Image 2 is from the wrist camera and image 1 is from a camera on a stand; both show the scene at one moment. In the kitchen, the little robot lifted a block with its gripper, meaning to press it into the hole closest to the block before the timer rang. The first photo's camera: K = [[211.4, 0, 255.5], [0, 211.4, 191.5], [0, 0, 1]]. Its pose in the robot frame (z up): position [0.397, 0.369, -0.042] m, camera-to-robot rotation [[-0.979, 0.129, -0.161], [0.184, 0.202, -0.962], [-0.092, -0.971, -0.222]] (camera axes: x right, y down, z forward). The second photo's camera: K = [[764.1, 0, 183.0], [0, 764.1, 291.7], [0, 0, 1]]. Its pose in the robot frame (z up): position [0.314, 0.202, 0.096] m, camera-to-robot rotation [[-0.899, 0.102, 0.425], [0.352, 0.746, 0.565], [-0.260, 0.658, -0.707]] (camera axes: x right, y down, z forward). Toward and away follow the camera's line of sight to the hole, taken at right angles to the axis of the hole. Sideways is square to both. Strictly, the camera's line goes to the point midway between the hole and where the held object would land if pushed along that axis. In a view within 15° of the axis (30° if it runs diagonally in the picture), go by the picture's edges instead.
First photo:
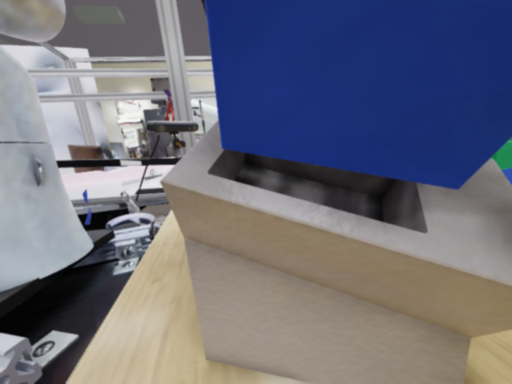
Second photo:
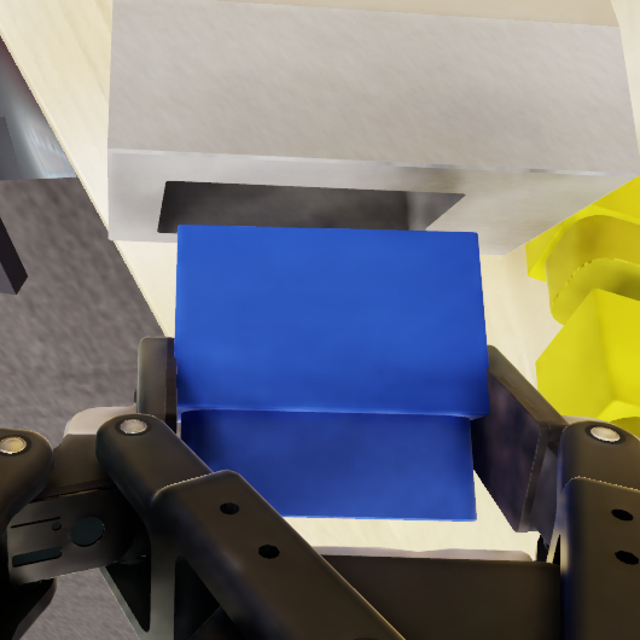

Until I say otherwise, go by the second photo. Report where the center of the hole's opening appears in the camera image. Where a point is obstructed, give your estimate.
[300, 214]
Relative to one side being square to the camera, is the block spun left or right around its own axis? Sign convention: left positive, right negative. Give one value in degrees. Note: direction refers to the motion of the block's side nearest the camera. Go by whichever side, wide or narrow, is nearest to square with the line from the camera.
-10.3
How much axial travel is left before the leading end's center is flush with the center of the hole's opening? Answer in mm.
10.0 mm
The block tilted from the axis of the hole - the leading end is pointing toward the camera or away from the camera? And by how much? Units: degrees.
away, 1.0 degrees
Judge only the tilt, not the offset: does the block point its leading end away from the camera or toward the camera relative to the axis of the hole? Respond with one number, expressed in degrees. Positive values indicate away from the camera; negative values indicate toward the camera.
+1.0
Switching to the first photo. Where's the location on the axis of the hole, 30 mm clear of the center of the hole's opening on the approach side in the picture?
[343, 71]
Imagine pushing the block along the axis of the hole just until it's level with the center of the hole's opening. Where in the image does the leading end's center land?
[322, 162]
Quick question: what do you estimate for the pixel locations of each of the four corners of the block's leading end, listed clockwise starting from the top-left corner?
[249, 104], [424, 128], [460, 190], [220, 148]
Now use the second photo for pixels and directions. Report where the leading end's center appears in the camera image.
[315, 251]
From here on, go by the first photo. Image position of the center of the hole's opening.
[314, 165]
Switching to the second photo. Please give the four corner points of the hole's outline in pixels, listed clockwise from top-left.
[165, 180], [467, 193], [409, 242], [156, 232]
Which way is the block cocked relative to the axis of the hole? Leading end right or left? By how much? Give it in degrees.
right, 0.7 degrees
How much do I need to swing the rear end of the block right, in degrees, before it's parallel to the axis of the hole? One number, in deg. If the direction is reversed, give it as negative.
+0.7
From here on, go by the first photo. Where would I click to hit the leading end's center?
[330, 137]
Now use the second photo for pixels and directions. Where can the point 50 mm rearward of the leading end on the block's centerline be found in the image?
[320, 476]
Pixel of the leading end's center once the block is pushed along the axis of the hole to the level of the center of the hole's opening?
[314, 210]
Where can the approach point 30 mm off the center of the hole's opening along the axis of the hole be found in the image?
[304, 339]
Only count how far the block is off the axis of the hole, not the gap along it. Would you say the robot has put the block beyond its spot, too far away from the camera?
No
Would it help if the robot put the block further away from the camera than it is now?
Yes
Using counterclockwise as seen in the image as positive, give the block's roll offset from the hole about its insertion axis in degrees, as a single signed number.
4.7
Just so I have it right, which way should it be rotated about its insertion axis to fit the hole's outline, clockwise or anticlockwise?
Clockwise
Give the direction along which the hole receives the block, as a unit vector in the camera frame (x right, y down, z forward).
[0.01, -0.97, 0.25]
